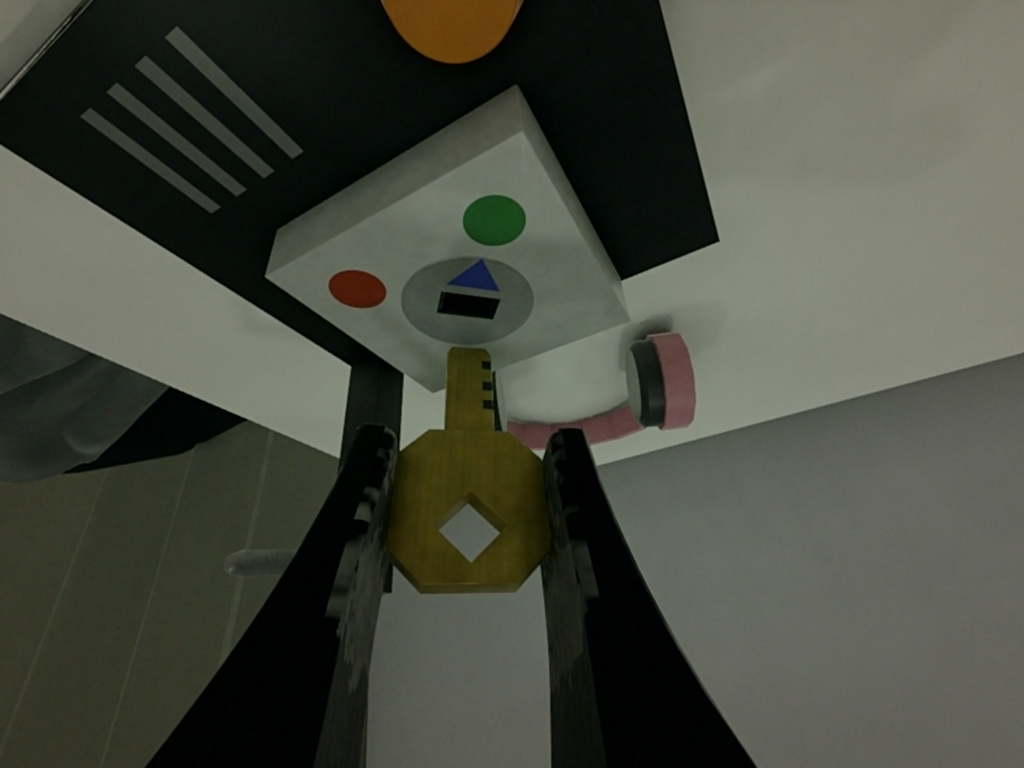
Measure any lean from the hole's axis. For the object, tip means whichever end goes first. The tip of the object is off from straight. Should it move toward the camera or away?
toward
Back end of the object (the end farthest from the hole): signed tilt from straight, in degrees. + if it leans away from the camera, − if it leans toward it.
-7°
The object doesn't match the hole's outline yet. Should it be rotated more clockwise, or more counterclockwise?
It should be rotated more clockwise.
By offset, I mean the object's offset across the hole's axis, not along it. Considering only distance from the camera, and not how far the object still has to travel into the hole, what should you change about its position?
Move it closer to the camera
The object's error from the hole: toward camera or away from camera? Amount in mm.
Away from camera, 7.9 mm.
